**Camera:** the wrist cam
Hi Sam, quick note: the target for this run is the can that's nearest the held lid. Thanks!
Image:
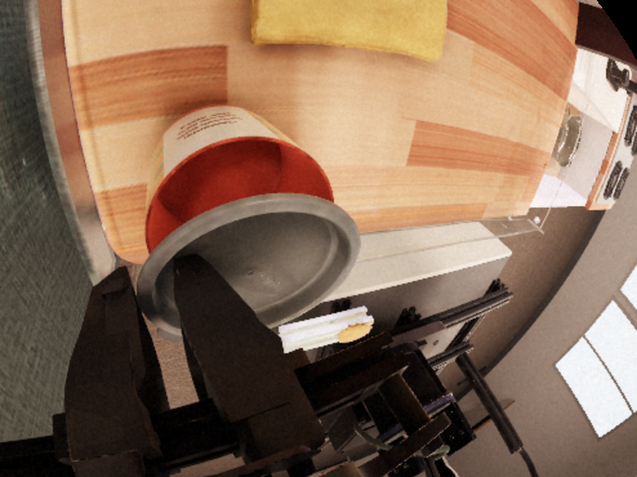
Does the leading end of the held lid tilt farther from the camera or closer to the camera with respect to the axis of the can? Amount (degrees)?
13.0 degrees closer
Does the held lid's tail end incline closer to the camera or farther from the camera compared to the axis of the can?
Farther
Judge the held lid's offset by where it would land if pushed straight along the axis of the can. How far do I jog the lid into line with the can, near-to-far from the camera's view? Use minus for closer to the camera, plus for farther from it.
-3.5 mm
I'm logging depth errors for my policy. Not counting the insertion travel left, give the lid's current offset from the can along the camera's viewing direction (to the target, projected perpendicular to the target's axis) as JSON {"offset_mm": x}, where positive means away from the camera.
{"offset_mm": 3.5}
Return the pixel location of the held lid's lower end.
[249, 269]
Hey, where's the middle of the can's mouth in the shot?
[245, 232]
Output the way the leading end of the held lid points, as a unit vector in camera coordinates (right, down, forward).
[-0.27, -0.80, 0.54]
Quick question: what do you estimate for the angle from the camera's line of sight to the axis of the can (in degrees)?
36.8
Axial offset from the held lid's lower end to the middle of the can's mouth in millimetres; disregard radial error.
12.9 mm
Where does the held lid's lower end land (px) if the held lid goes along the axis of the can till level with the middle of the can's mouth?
[239, 244]
